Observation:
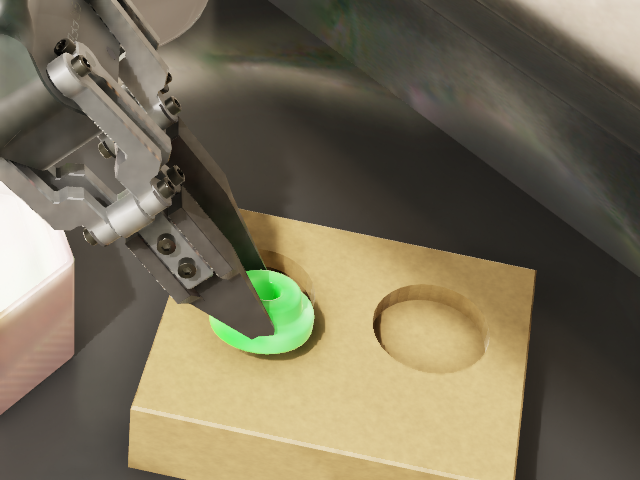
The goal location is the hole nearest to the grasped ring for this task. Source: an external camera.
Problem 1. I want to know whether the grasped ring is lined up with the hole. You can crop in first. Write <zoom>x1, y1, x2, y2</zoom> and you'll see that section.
<zoom>140, 160, 460, 480</zoom>
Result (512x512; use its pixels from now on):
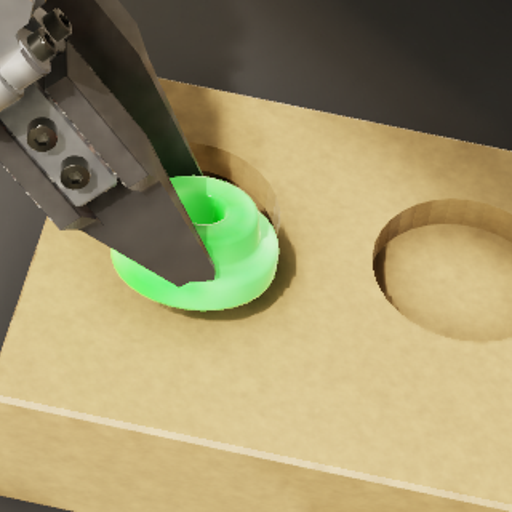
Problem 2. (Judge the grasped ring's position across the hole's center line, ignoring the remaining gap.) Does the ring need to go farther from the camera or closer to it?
Farther from the camera, by 18.5 mm.
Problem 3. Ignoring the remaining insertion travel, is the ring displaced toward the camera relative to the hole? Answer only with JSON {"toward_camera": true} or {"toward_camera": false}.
{"toward_camera": true}
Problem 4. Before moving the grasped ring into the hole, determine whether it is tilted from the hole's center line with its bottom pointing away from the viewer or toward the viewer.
Toward
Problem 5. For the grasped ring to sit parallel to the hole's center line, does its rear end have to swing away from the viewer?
No
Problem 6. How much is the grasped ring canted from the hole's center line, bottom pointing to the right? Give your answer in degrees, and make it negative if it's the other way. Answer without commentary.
-1
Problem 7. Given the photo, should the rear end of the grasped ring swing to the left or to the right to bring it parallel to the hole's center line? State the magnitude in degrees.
1° left
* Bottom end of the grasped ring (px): [193, 261]
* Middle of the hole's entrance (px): [187, 209]
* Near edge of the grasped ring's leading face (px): [186, 311]
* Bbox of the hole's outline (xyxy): [93, 142, 280, 280]
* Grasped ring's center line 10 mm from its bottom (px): [198, 220]
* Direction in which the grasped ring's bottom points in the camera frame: [-0.14, 0.83, 0.54]
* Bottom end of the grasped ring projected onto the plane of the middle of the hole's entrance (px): [190, 279]
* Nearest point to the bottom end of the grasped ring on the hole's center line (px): [189, 191]
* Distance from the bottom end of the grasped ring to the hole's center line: 18.7 mm
